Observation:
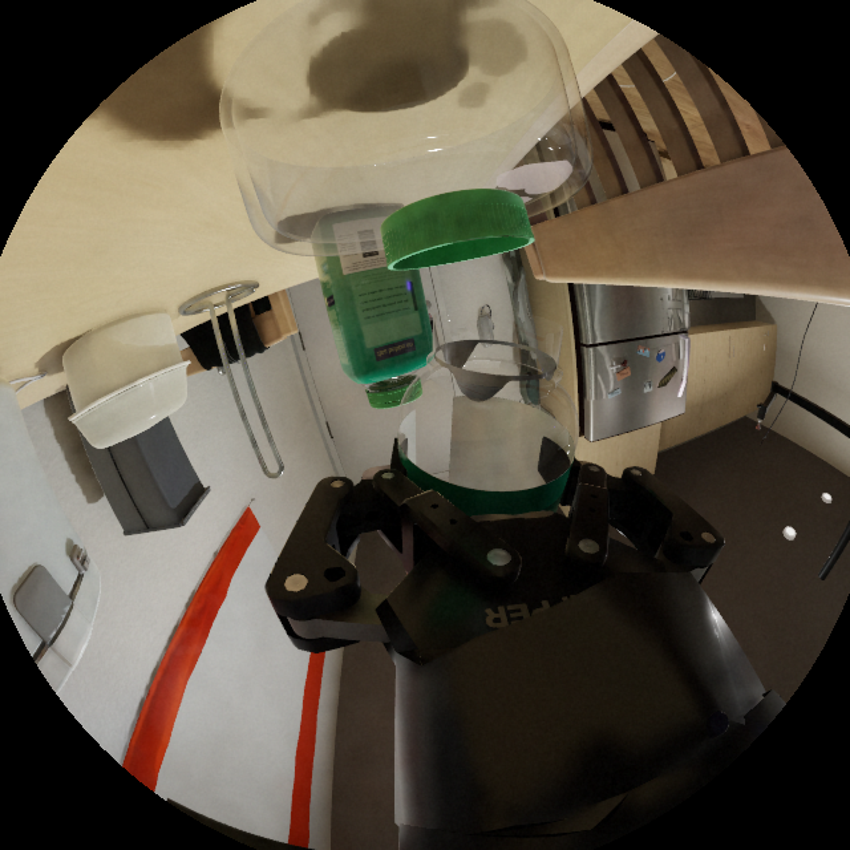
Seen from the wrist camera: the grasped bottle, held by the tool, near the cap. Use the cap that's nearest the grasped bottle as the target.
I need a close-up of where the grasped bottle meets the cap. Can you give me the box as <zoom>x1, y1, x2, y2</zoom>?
<zoom>240, 100, 650, 510</zoom>
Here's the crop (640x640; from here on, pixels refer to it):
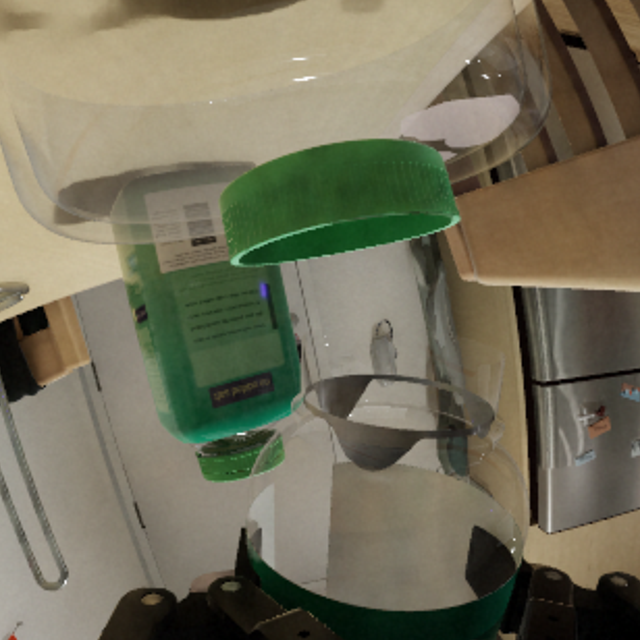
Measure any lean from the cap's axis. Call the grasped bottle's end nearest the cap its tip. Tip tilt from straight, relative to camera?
5.0° toward the camera.
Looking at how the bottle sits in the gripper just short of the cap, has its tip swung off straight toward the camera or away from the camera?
Its tip has swung 5.0° toward the camera.
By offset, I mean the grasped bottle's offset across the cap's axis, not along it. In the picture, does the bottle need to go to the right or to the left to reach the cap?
It needs to go to the left.
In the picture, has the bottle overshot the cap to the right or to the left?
It has overshot to the right.
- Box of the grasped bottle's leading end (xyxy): [302, 326, 505, 365]
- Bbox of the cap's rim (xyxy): [237, 213, 452, 261]
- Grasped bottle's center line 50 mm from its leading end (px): (387, 517)
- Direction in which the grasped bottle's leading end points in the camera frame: [0.00, -0.87, -0.49]
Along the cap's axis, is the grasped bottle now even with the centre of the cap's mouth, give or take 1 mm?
No
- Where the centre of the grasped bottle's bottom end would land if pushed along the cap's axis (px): (382, 228)
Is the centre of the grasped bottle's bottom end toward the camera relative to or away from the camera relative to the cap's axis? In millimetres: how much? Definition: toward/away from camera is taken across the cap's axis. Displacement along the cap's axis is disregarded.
Unclear from this view: somewhere between 10.0 mm toward and 7.0 mm away. A closer look or another angle would help.
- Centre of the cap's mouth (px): (344, 238)
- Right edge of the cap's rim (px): (451, 222)
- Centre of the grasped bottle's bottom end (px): (403, 341)
